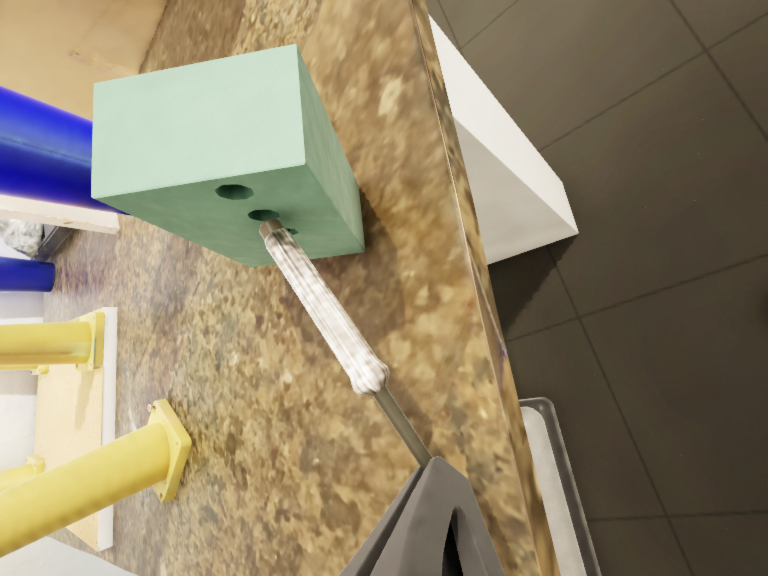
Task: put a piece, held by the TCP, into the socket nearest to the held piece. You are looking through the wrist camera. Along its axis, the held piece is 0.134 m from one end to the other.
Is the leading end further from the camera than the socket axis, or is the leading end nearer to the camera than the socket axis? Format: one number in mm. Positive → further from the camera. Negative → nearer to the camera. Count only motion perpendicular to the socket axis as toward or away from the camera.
1

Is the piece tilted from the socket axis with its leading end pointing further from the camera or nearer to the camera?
further

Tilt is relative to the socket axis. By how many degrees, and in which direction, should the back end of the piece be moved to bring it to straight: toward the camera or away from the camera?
13°, away from the camera

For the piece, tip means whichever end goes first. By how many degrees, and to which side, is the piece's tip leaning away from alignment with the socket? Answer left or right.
26 degrees, left

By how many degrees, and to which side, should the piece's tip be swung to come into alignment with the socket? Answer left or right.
26 degrees, right
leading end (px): (267, 224)
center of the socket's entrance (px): (264, 215)
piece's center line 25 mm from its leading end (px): (303, 277)
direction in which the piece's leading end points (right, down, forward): [-0.57, -0.80, 0.20]
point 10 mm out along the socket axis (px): (265, 241)
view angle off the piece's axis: 61 degrees
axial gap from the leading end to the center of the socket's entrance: 3 mm
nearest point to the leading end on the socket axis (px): (264, 222)
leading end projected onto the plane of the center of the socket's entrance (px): (267, 216)
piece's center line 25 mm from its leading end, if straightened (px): (271, 290)
